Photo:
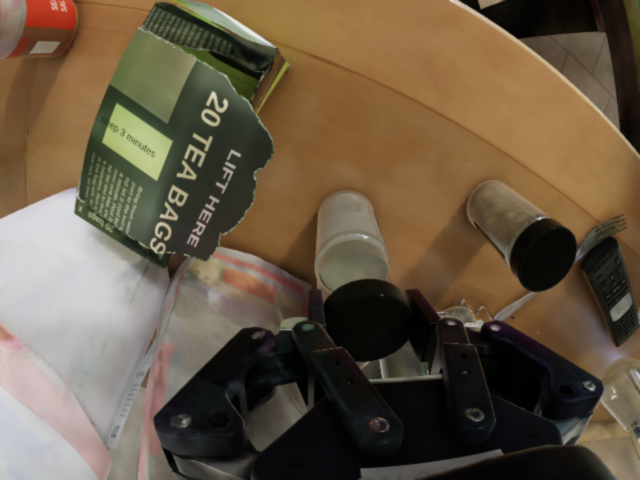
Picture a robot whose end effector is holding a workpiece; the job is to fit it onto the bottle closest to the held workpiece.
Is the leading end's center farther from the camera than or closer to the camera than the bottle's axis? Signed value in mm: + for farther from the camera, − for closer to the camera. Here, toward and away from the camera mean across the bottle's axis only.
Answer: 10.2

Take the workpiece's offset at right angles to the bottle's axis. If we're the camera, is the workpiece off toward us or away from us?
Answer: away from us

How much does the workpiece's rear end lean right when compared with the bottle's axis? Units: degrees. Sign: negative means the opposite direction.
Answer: 1

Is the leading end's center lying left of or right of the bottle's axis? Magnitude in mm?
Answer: 3.1 mm right

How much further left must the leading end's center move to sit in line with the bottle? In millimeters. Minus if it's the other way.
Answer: 3.1

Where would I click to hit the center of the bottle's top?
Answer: (353, 269)

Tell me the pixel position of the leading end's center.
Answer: (365, 315)

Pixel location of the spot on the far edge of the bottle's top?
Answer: (357, 299)

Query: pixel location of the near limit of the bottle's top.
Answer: (348, 235)

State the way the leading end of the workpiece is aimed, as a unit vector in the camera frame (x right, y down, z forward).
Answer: [-0.01, -0.46, 0.89]

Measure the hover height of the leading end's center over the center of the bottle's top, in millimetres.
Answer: 28.3

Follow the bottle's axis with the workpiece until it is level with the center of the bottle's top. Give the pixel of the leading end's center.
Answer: (360, 283)
